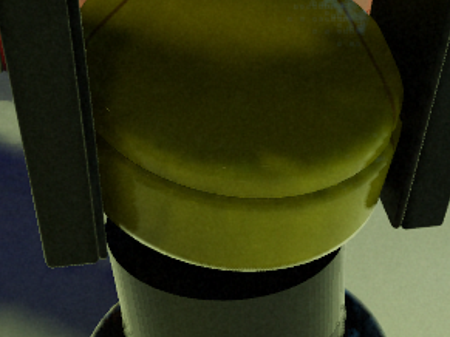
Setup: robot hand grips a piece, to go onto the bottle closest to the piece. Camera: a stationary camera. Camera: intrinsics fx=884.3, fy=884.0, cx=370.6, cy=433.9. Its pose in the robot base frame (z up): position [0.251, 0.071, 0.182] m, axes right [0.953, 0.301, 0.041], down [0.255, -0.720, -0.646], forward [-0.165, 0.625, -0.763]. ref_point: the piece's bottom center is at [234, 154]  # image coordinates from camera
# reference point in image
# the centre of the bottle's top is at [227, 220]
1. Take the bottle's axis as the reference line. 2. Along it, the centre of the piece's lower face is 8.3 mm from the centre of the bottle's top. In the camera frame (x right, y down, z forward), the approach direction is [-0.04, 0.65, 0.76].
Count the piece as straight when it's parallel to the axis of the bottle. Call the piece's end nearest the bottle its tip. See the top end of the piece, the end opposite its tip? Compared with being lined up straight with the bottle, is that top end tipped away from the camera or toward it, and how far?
Toward the camera, 10.9 degrees.

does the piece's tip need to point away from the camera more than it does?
no

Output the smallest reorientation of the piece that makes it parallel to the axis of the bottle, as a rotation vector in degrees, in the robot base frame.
[-7, -11, 0]

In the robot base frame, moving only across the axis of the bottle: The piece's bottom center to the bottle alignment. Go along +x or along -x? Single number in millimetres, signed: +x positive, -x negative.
-0.2

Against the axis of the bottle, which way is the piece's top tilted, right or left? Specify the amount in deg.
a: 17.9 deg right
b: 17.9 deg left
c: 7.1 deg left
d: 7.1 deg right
d

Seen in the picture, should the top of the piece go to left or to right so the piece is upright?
left

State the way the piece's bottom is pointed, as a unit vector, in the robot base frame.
[-0.20, 0.11, -0.97]

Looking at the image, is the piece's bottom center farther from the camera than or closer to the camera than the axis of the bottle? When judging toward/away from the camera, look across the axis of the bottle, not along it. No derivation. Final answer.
Farther

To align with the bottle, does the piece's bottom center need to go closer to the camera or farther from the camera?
Closer
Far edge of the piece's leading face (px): [228, 54]
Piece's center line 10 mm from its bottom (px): [239, 92]
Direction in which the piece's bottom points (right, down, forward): [-0.19, 0.50, 0.85]
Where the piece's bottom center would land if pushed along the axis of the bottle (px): [239, 206]
